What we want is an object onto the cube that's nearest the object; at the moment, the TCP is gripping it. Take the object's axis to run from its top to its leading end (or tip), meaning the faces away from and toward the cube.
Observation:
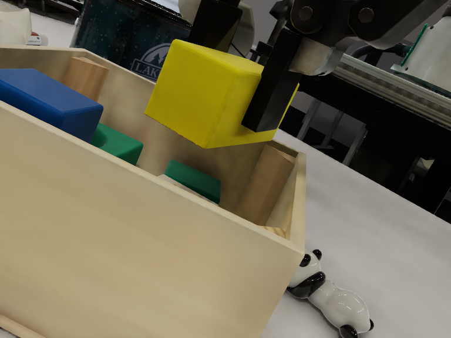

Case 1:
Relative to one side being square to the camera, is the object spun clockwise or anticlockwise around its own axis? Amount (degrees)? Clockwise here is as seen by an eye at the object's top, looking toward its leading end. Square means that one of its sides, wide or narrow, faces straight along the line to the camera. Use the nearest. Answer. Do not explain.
clockwise, 26°

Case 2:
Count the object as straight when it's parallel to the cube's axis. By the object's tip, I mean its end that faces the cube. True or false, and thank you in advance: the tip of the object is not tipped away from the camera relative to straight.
False

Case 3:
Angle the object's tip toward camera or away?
toward

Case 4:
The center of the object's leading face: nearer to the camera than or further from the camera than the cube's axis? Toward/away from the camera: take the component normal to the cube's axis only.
further

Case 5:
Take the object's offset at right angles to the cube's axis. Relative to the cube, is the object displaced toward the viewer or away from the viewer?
Away from the viewer

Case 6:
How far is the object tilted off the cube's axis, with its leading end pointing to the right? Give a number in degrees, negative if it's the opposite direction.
1

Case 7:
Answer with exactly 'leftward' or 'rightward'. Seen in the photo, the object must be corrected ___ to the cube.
leftward

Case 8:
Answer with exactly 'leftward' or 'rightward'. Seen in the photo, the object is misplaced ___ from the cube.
rightward

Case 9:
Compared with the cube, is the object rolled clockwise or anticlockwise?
clockwise

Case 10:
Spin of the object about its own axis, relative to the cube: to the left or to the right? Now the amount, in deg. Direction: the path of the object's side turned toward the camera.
left, 9°

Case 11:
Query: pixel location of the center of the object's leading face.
(214, 128)

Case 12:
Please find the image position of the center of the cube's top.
(177, 196)

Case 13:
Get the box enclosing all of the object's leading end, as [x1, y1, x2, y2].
[141, 113, 272, 150]

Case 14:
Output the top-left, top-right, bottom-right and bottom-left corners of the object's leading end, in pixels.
(141, 113), (220, 113), (272, 141), (205, 150)

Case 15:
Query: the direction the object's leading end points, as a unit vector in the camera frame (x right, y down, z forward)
[-0.38, 0.87, 0.31]

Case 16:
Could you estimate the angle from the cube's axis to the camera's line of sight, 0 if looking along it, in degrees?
69°

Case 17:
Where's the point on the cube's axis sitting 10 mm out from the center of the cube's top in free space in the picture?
(186, 175)

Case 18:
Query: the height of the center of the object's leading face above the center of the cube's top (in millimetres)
32.0 mm

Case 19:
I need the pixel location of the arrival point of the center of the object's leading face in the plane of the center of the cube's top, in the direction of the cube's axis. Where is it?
(184, 196)

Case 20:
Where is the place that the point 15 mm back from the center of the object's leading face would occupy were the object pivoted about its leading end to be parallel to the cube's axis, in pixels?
(229, 94)
